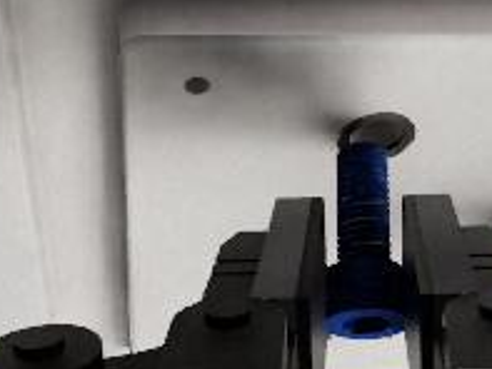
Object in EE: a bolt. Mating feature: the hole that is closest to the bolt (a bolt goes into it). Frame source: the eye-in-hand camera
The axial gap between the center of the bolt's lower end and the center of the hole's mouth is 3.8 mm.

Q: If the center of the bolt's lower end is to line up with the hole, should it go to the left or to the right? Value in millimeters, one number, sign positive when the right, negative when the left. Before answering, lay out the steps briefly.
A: Leading end at (361, 153), hole at (376, 137)
Gap along the axis ≈ 3.8 mm
Pushed straight in, it lands at (358, 134)
Its miss has a component of 17.5 px to the left
Scale that way ≈ 6.29 px/mm
Offset = 17.5 / 6.29 = 2.8 mm
=> +2.8

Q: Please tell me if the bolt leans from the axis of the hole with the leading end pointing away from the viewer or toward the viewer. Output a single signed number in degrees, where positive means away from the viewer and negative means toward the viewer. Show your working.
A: If it were straight, the bolt would be seen about 55° from end-on
It's seen about 60° from end-on
Its tail end leans 60 - 55 = 5° away from the viewer, so its leading end points toward the viewer
=> -5

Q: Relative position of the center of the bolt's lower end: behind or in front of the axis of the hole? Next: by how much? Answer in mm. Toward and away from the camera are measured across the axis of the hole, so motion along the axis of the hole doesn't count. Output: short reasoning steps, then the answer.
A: Leading end at (361, 153), hole at (376, 137)
Gap along the axis ≈ 3.8 mm
Pushed straight in, it lands at (358, 134)
Its miss has a component of 7.0 px toward the viewer
Scale that way ≈ 3.7 px/mm
Offset = 7.0 / 3.7 = 1.9 mm
=> In front, 1.9 mm

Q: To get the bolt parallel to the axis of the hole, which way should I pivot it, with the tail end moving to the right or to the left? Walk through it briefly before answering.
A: Leading end at (361, 153)
20 mm back along its center line: (364, 271)
If it were straight, that would be at (381, 263)
The difference has a component of 18.3 px to the left
At about 6.84 px/mm, that's 18.3 / 6.84 = 2.7 mm
Its tail end leans asin(2.7 / 20) = 8° that way, so its leading end points to the right
=> Right

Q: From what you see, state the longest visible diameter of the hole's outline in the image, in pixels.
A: 55 px

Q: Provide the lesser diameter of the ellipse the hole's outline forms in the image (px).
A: 32 px

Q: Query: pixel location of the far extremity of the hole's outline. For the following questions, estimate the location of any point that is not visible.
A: (379, 153)

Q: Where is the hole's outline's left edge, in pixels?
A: (349, 142)

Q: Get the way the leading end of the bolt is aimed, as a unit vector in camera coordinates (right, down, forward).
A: [-0.02, -0.86, 0.51]

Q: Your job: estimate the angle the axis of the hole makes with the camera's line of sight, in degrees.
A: 54 deg

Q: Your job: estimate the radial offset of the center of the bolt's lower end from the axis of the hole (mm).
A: 3.4 mm
